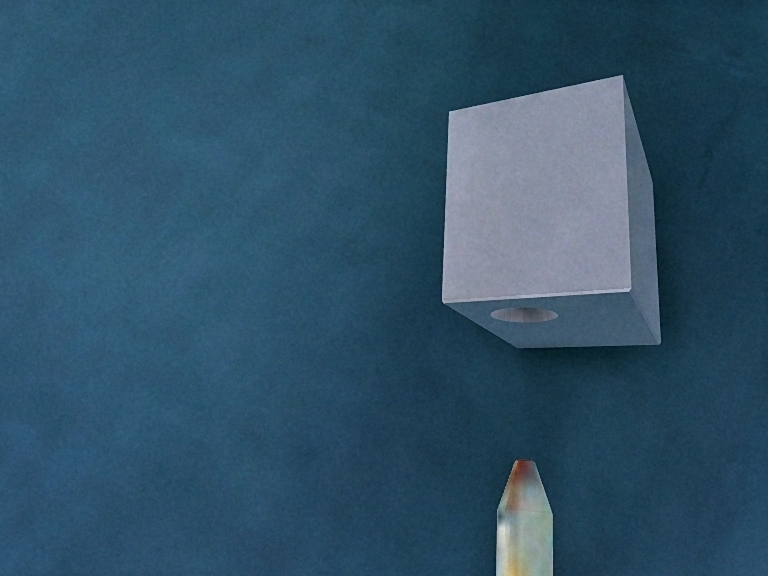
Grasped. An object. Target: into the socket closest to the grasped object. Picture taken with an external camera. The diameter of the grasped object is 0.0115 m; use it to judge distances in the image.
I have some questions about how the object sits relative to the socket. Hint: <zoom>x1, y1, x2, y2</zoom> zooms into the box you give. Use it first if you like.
<zoom>320, 166, 730, 576</zoom>
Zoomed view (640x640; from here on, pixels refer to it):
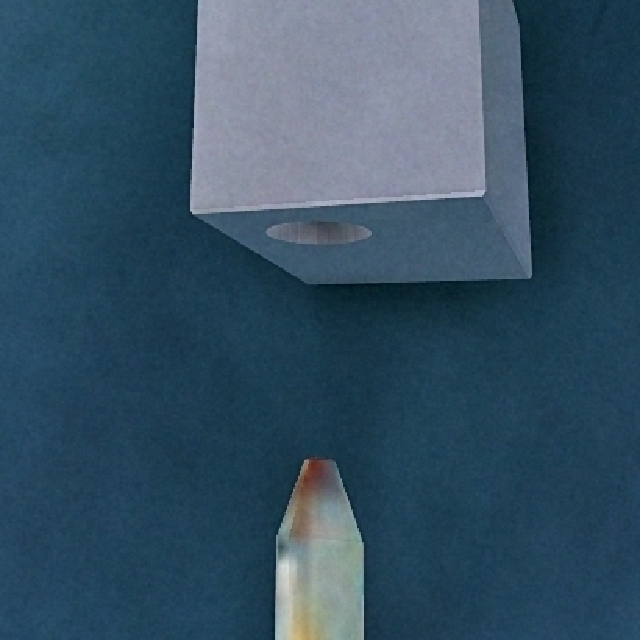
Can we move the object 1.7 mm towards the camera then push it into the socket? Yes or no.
No. Swing the object's back end 5° away from the camera, pivoting on its leading end. Then make that move, and slide it straight in.
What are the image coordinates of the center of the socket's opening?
(318, 233)
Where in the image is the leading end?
(320, 459)
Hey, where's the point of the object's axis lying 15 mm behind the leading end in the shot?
(319, 573)
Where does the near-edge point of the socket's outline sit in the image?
(318, 221)
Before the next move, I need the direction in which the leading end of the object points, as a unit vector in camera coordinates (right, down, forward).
[0.08, -0.94, 0.34]
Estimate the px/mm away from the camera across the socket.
1.5
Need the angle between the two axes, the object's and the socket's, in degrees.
5
